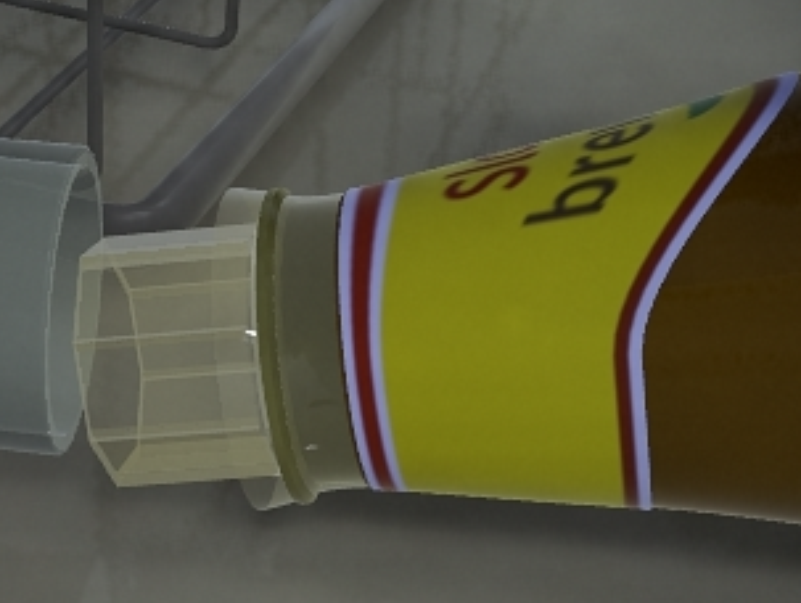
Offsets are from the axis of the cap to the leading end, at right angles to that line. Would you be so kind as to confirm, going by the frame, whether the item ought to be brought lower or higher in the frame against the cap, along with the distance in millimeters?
Higher, 5.7 mm
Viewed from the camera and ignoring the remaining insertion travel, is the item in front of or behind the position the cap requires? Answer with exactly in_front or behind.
behind
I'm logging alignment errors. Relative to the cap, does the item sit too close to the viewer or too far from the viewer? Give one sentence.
It sits too far from the viewer.
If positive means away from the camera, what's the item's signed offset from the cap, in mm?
+3.7 mm
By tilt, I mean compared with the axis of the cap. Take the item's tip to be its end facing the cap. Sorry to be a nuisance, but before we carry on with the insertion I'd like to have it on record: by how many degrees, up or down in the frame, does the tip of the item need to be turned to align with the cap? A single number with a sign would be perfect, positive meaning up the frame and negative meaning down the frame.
+11°
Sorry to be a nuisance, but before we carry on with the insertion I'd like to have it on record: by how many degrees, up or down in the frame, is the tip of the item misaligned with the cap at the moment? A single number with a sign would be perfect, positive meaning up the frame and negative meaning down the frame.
-11°
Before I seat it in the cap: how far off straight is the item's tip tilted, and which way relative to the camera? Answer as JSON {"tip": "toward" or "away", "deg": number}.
{"tip": "away", "deg": 7}
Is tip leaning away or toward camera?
away
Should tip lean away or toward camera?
toward
